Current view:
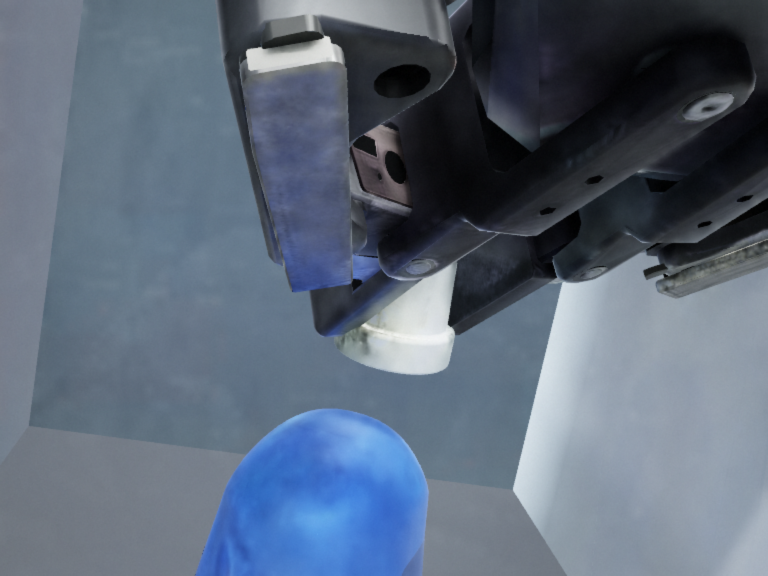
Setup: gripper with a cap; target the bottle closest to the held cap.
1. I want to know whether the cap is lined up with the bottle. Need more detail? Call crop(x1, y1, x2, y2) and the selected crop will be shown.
crop(270, 230, 480, 440)
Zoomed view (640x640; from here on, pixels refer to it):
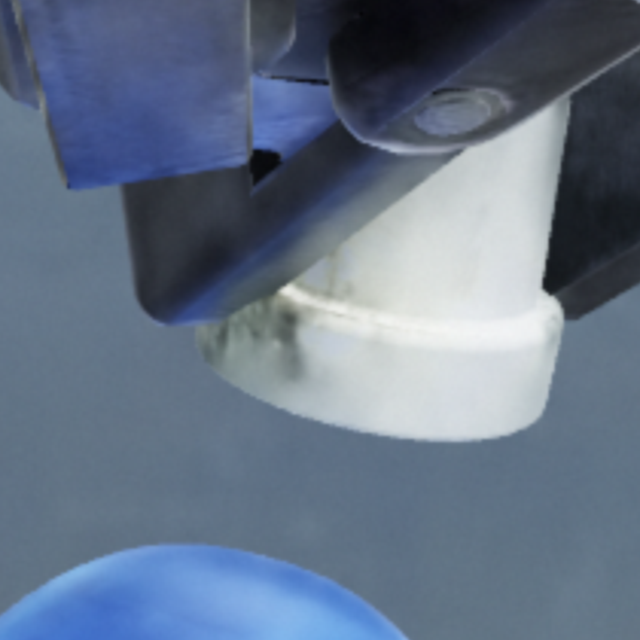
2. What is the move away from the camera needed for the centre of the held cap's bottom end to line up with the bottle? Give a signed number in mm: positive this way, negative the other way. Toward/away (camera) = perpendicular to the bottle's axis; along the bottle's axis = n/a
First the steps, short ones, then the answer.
Bottom at x=369, y=371, bottle at x=220, y=573
Gap along the axis ≈ 13.7 mm
Pushed straight on, it lands at x=333, y=551
Its miss has a component of 42.1 px farther from the camera
Scale that way ≈ 4.66 px/mm
Offset = 42.1 / 4.66 = 9.0 mm
Answer: -9.0
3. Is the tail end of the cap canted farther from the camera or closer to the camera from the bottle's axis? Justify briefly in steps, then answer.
Bottom at x=369, y=371
10 mm back along its center line: x=396, y=239
If it were straight, that would be at x=395, y=236
The difference has a component of 2.3 px closer to the camera
At about 2.9 px/mm, that's 2.3 / 2.9 = 0.8 mm
Its tail end leans asin(0.8 / 10) = 5° that way, so its bottom points farther from the camera
Answer: closer
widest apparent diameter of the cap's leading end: 357 px
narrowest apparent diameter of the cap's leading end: 118 px
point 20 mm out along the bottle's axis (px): x=273, y=295
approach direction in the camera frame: [-0.19, 0.96, 0.18]
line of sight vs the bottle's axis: 71 degrees
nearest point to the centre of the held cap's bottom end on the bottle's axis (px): x=256, y=384
